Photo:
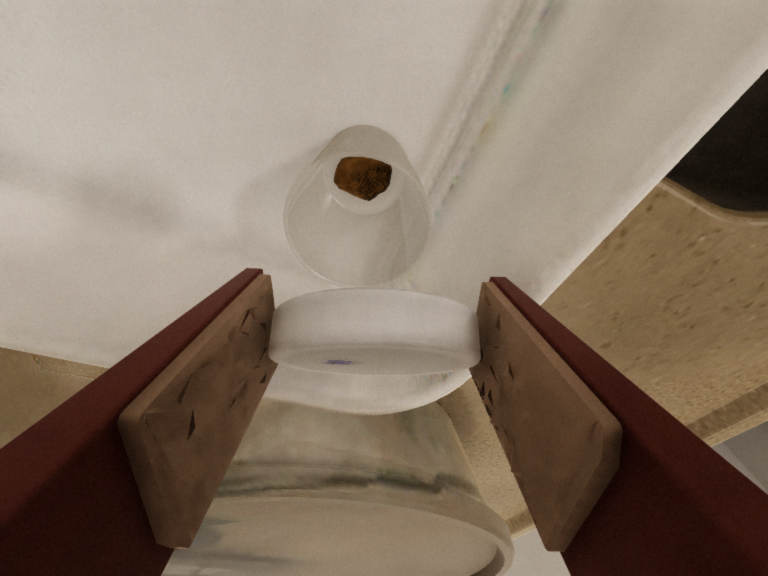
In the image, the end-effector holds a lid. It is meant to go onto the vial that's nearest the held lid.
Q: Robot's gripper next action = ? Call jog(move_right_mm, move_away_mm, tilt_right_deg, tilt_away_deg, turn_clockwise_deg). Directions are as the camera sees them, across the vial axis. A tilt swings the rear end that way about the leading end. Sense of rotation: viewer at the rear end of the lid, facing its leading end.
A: jog(-5.5, -10.3, -1, -31, 0)
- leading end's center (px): (376, 323)
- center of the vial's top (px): (358, 231)
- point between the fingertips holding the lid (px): (375, 321)
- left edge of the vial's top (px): (282, 226)
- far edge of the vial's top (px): (356, 290)
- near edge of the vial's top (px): (360, 151)
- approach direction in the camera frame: [-0.02, -0.59, 0.80]
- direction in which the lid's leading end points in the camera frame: [0.02, -0.92, 0.38]
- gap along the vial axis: 24.7 mm
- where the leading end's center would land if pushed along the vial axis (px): (376, 264)
